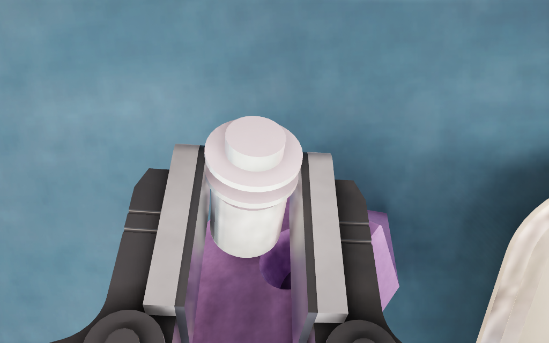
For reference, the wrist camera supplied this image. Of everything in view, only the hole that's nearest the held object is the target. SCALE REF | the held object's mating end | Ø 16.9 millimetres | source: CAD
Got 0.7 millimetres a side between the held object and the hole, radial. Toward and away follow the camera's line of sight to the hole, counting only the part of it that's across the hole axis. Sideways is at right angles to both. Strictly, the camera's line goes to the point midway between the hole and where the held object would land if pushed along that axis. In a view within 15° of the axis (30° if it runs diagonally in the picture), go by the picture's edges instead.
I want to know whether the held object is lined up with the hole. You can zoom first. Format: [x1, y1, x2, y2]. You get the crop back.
[60, 50, 340, 330]
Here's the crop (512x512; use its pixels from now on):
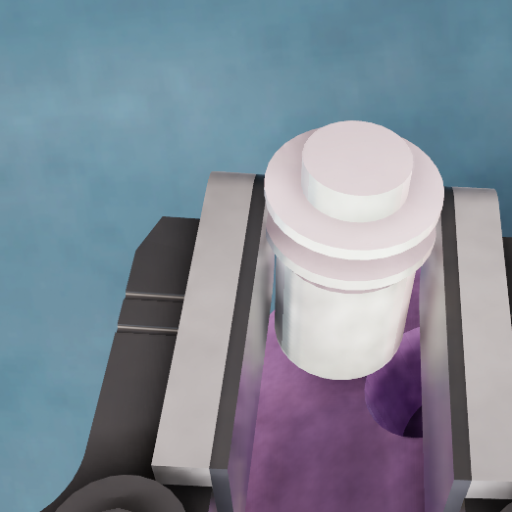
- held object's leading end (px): (338,332)
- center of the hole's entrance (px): (428,377)
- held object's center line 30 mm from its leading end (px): (357,167)
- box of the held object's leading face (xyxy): [275, 283, 401, 385]
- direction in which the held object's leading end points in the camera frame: [-0.11, 0.69, 0.72]
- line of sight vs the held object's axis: 36.8°
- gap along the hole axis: 10.0 mm
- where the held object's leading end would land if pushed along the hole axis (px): (364,374)
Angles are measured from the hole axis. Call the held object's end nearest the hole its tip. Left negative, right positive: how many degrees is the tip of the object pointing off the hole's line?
-21.9°
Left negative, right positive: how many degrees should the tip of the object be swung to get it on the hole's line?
21.9°
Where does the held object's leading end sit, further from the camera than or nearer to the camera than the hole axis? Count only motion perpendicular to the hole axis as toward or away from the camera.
further
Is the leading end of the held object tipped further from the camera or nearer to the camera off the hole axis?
further
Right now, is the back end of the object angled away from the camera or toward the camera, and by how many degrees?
Toward the camera, 12.5 degrees
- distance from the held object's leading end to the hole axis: 9.7 mm
